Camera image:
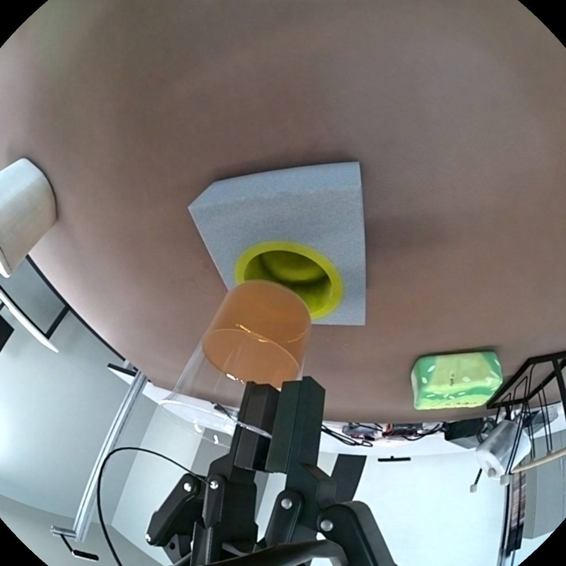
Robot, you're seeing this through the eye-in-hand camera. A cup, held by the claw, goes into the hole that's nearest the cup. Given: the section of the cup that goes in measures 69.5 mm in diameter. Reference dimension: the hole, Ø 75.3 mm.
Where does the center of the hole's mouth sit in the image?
[286, 286]
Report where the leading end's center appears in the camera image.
[267, 312]
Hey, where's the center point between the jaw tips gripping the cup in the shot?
[284, 392]
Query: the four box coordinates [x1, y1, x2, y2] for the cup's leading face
[227, 278, 310, 339]
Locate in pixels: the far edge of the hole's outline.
[278, 311]
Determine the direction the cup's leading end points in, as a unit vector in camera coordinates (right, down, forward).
[0.22, -0.63, 0.74]
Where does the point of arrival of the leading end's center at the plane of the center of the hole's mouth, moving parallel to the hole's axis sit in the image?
[276, 285]
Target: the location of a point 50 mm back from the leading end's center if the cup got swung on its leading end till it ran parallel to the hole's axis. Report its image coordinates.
[248, 370]
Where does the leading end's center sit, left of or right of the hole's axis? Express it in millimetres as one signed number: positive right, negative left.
-8.1
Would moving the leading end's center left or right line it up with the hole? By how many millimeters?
Right, 8.1 mm
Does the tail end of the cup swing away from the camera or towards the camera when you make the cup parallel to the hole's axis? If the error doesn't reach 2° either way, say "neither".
Away
